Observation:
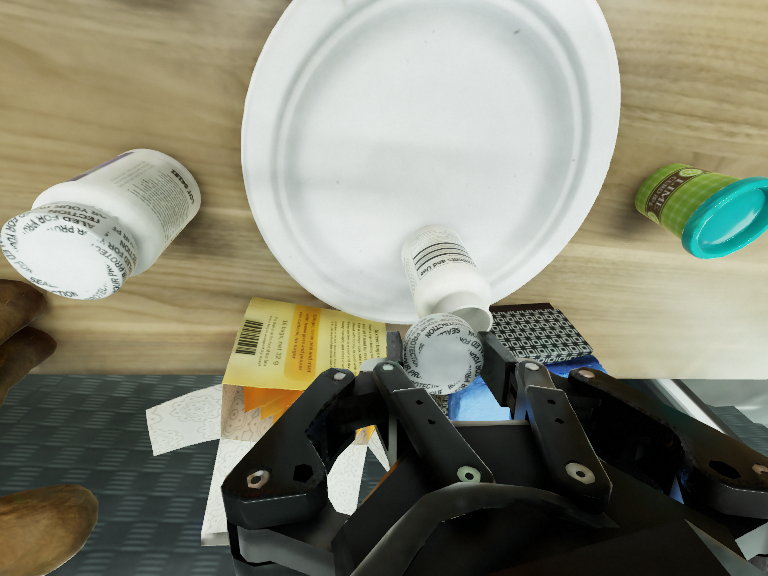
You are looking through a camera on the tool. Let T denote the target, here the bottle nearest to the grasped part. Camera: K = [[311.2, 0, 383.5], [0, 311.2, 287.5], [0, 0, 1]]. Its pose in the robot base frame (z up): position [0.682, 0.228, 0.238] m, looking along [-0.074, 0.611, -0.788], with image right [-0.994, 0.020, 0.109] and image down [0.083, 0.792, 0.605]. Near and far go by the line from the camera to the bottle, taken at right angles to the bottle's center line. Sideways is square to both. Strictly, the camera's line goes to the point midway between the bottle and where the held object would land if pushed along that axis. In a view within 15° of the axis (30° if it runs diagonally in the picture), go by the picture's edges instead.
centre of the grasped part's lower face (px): (439, 344)
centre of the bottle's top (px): (464, 327)
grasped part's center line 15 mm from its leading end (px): (444, 359)
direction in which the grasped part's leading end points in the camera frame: [0.00, -0.32, 0.95]
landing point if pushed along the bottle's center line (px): (436, 336)
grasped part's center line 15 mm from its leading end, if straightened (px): (446, 367)

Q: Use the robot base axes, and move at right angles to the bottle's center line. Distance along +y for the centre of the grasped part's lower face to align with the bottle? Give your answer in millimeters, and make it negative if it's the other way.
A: -4.9

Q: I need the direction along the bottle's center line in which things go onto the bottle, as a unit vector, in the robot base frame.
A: [0.00, 0.00, -1.00]

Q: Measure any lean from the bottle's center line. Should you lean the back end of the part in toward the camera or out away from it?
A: away

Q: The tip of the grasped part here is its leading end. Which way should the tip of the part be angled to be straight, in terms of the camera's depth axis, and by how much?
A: Toward the camera, 20°

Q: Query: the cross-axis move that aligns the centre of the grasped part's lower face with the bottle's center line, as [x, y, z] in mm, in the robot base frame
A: [-15.5, -4.9, 0.0]
